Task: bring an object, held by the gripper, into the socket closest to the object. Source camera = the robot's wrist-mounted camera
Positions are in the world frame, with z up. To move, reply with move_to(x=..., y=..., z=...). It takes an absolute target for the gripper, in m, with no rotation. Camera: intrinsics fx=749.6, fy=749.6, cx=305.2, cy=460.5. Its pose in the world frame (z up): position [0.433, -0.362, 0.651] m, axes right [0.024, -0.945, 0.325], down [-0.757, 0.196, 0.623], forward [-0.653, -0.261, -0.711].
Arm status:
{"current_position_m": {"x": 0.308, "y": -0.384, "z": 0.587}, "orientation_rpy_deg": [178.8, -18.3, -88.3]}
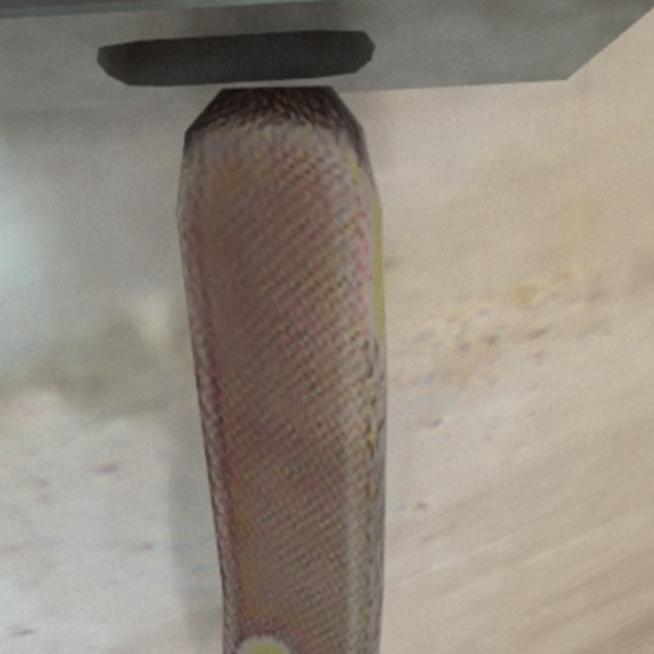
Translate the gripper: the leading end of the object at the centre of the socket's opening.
move_to(x=0.311, y=-0.380, z=0.587)
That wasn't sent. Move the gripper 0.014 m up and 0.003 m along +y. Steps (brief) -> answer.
Now at {"x": 0.308, "y": -0.384, "z": 0.587}
Move by {"x": 0.000, "y": 0.003, "z": 0.014}
x: 0.308 + 0.000 = 0.308
y: -0.384 + 0.003 = -0.381
z: 0.587 + 0.014 = 0.601
Final answer: move_to(x=0.308, y=-0.381, z=0.601)
